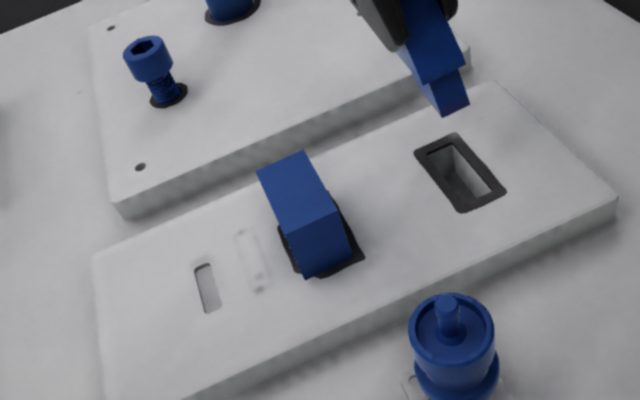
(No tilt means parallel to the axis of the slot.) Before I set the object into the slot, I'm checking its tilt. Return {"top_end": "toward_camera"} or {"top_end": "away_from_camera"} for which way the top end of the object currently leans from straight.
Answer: {"top_end": "away_from_camera"}
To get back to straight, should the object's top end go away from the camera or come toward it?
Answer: Toward
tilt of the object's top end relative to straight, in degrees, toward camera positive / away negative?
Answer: -10°
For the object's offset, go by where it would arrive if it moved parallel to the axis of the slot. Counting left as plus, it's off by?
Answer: 2 mm
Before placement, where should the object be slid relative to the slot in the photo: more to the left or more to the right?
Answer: It should be slid more to the right.
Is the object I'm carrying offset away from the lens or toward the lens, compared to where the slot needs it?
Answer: It's offset away from the lens.
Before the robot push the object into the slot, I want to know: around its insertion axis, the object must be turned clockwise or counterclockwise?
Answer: Counterclockwise
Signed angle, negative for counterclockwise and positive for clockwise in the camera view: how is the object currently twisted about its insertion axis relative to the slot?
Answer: 6°
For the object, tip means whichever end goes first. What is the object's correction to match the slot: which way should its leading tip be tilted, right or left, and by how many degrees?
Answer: Left, 12 degrees
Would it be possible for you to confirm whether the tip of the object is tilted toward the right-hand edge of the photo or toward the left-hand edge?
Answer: It is tilted toward the right-hand edge.
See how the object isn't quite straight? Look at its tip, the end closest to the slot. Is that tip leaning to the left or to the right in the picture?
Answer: Right
